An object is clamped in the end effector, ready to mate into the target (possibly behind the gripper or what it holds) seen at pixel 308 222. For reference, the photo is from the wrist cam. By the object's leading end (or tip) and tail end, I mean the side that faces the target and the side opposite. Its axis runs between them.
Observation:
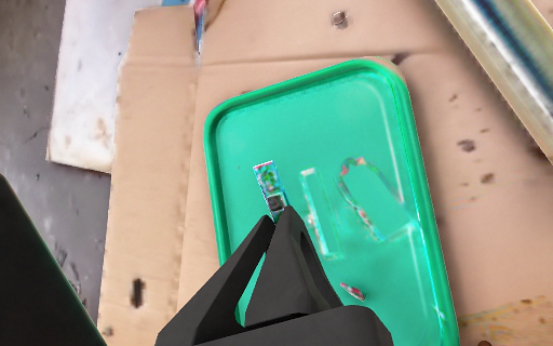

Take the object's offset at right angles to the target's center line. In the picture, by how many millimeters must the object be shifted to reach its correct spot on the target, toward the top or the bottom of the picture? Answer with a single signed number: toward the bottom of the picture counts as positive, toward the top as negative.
+8.6 mm

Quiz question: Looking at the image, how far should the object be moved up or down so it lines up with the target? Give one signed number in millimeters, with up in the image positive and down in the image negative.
-8.6 mm

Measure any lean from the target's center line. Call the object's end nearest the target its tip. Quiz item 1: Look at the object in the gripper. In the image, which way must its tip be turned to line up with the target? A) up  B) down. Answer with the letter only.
B

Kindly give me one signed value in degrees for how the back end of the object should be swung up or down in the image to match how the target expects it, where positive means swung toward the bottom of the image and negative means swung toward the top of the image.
-16°

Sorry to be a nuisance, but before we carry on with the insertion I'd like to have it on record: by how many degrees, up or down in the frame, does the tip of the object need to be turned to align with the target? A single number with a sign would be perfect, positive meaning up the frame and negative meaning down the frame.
-16°
